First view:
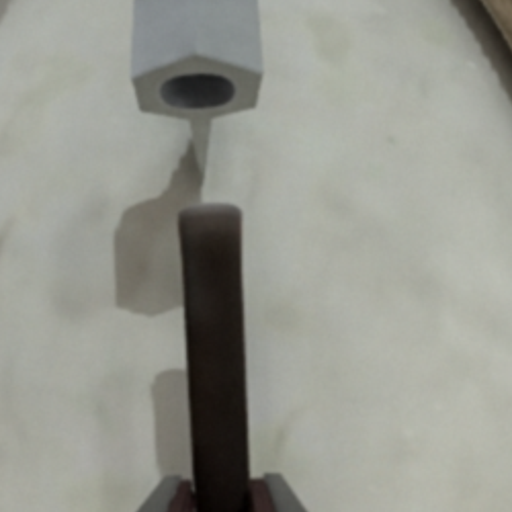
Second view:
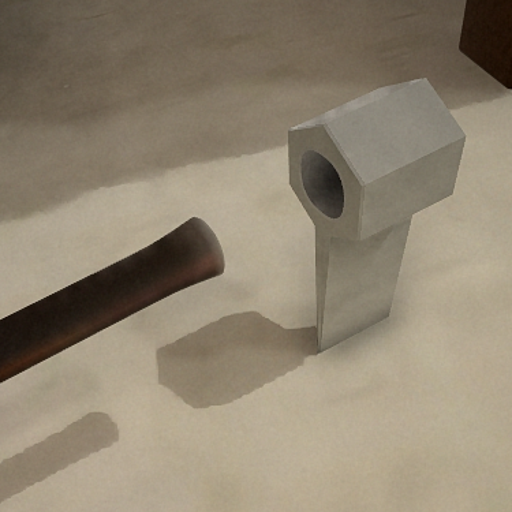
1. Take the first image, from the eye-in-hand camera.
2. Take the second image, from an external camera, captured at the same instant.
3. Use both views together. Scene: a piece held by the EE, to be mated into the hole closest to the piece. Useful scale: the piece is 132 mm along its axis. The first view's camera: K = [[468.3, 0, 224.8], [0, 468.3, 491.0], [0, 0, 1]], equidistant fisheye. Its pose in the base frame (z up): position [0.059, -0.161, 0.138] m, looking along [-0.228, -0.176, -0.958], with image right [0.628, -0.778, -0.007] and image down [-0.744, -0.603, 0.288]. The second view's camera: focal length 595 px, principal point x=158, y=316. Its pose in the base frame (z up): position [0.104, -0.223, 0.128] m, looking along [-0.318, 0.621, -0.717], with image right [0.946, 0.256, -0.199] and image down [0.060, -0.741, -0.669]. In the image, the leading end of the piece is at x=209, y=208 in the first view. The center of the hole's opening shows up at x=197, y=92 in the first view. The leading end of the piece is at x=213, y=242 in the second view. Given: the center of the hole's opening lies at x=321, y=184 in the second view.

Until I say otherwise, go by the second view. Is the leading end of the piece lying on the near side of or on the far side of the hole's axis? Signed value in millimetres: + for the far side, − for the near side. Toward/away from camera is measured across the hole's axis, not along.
-1
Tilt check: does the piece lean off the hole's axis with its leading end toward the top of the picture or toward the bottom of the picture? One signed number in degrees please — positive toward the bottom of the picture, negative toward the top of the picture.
-1
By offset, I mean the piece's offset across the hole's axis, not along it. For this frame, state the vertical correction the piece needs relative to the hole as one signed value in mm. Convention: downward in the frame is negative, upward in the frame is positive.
+1 mm
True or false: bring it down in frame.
False
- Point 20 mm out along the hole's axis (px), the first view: x=199, y=182
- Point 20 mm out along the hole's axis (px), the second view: x=232, y=227
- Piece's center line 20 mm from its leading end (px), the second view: x=117, y=291
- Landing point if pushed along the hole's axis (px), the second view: x=326, y=188
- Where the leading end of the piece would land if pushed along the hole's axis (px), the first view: x=206, y=91
